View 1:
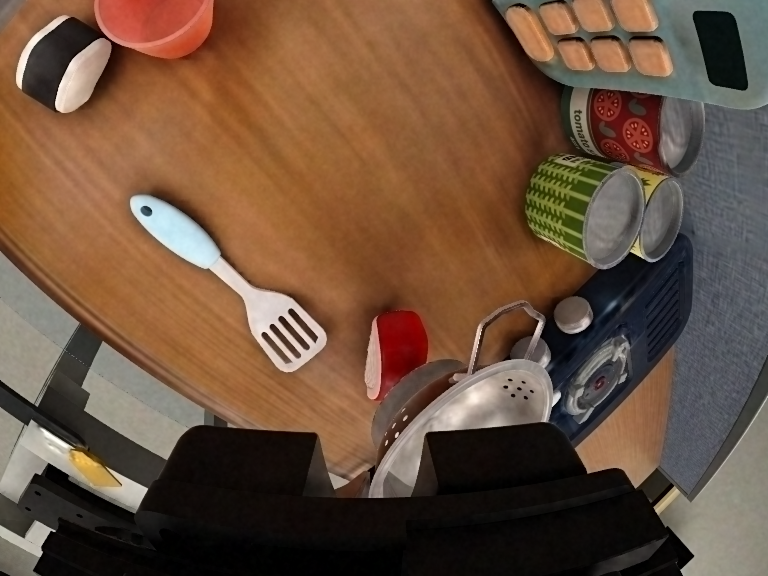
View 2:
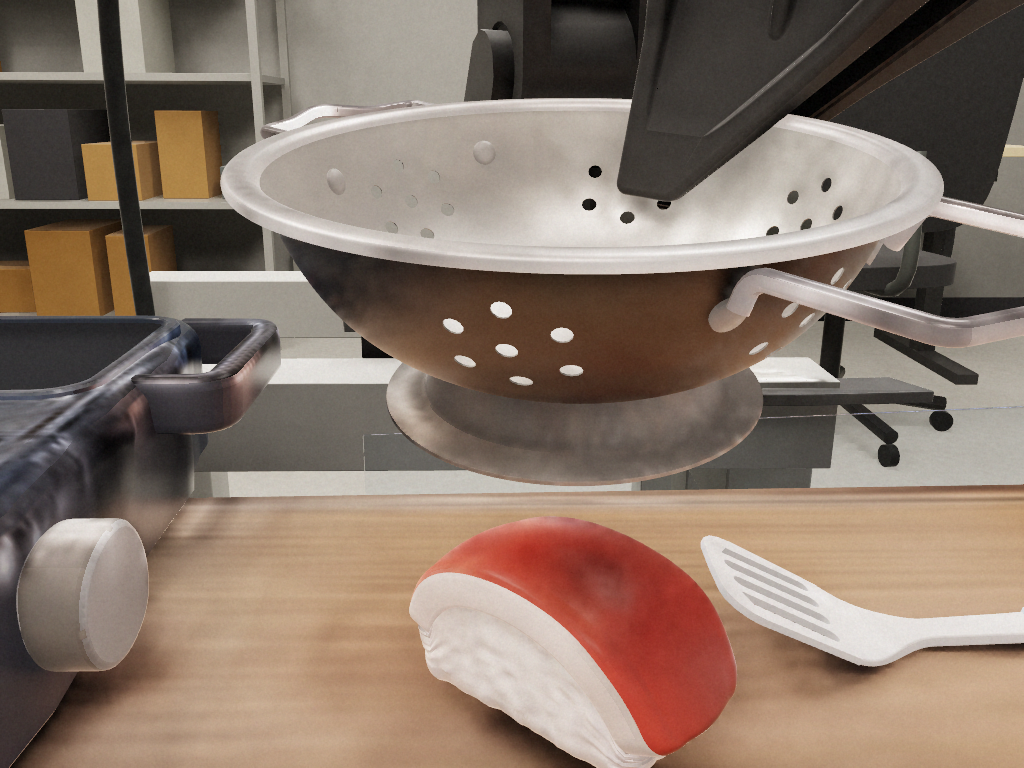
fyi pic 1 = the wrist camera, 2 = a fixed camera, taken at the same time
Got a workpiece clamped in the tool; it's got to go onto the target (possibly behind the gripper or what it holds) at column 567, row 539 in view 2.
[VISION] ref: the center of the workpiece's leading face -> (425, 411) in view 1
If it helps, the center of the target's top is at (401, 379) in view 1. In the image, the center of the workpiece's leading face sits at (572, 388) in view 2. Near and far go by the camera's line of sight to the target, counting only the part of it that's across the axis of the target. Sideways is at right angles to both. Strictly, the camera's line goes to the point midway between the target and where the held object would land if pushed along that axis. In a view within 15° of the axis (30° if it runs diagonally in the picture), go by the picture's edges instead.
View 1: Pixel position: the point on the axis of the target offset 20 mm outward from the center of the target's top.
(415, 403)
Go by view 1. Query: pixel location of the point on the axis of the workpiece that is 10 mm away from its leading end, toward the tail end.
(437, 423)
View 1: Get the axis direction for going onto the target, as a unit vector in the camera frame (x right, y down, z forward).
[-0.33, -0.43, 0.84]
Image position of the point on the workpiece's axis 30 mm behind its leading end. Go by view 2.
(575, 207)
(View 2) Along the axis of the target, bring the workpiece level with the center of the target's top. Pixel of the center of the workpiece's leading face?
(568, 545)
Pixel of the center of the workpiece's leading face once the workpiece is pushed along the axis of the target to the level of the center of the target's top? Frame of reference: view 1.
(404, 376)
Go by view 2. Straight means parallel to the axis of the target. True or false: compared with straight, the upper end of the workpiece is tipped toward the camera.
True
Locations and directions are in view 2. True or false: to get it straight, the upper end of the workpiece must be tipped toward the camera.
False
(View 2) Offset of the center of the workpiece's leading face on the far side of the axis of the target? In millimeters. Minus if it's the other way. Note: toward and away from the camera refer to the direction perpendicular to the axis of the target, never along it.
-2.4
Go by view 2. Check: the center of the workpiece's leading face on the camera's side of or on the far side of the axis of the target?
Camera's side
